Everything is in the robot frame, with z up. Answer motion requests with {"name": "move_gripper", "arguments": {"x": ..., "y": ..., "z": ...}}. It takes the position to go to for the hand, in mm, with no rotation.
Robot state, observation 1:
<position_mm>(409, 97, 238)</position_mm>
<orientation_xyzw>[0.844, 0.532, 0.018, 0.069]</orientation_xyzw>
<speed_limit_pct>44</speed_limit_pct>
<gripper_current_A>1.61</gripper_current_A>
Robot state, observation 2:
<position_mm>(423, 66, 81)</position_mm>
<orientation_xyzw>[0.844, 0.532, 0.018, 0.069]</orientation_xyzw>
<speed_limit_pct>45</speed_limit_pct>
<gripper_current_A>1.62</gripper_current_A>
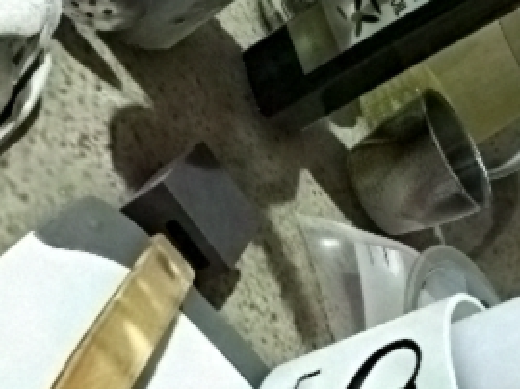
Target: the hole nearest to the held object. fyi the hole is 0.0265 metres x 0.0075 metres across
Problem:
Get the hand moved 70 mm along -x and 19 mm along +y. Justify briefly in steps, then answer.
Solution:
Now at (423, 66, 81)
Move by (-70, 19, 0)
x: 423 - 70 = 353
y: 66 + 19 = 85
z: 81 + 0 = 81
Final answer: {"name": "move_gripper", "arguments": {"x": 353, "y": 85, "z": 81}}
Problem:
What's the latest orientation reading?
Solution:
[0.844, 0.532, 0.018, 0.069]
